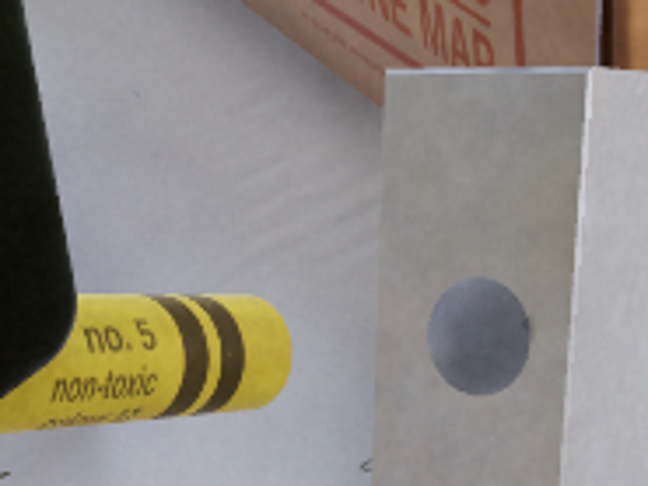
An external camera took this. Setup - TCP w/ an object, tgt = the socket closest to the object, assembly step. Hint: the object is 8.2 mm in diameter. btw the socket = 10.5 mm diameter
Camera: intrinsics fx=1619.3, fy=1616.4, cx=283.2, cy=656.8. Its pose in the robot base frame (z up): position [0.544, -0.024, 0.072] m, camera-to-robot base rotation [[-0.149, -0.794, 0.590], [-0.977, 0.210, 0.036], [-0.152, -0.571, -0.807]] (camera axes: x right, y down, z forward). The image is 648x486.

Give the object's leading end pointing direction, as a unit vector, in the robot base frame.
[0.53, -0.56, -0.63]

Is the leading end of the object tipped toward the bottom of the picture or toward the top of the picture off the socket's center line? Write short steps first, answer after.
Leading end at [248, 353]
10 mm back along its center line: [161, 357]
If it were straight, that would be at [158, 367]
The difference has a component of 9.8 px toward the top of the picture
At about 15.09 px/mm, that's 9.8 / 15.09 = 0.6 mm
Its back end leans asin(0.6 / 10) = 3° that way, so its leading end points toward the bottom of the picture
Final answer: down

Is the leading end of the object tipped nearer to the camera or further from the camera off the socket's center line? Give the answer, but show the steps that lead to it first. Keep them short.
If it were straight, the object would be seen about 38° from end-on
It's seen about 36° from end-on
Its back end leans 38 - 36 = 2° nearer to the camera, so its leading end points further from the camera
Final answer: further
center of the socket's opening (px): [477, 337]
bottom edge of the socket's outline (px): [486, 395]
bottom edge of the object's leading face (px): [256, 409]
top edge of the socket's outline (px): [469, 277]
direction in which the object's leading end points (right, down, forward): [0.57, -0.18, 0.80]
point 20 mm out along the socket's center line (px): [353, 359]
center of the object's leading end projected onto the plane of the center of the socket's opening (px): [484, 315]
